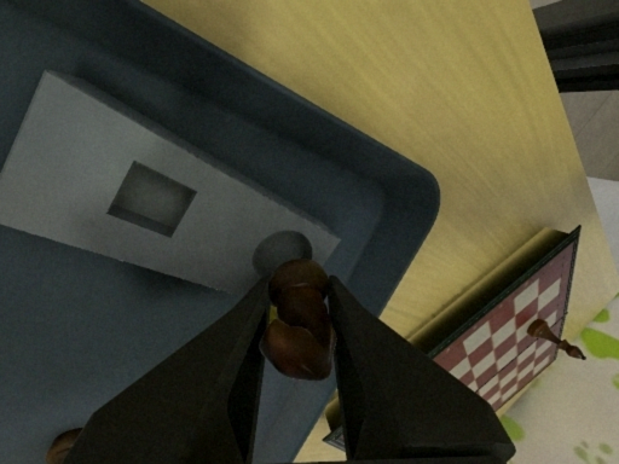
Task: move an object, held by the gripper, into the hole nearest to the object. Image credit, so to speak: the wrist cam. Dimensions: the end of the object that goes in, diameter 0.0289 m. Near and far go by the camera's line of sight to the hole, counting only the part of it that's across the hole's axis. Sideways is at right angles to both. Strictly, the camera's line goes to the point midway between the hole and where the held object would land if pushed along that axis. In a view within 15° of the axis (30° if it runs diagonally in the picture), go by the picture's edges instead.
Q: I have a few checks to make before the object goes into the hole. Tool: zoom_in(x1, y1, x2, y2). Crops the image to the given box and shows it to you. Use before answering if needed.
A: zoom_in(160, 170, 420, 430)
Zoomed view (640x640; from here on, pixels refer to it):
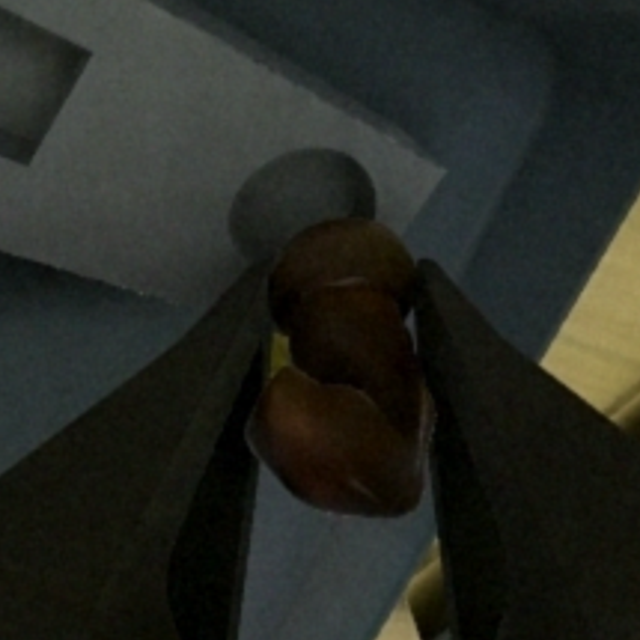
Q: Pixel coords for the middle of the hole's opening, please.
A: [305, 217]
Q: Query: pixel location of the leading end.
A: [340, 273]
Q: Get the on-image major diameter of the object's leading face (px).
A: 144
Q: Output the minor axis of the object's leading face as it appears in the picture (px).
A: 108
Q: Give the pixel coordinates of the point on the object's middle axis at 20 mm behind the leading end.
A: [354, 352]
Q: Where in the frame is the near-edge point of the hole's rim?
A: [271, 159]
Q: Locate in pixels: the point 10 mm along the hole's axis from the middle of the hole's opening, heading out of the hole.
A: [320, 244]
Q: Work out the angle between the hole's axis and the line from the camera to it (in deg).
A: 35
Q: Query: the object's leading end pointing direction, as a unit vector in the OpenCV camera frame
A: [-0.16, -0.50, 0.85]
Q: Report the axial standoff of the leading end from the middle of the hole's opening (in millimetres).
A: 10.5
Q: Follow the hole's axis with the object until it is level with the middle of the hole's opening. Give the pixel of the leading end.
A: [324, 244]
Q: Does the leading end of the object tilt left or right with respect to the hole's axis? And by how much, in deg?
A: 13° right
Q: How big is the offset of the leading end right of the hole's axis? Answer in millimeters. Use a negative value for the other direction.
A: 0.5
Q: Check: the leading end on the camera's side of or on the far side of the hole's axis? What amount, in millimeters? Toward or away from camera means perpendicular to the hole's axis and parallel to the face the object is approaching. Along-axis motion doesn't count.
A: 8.4 mm to the far side
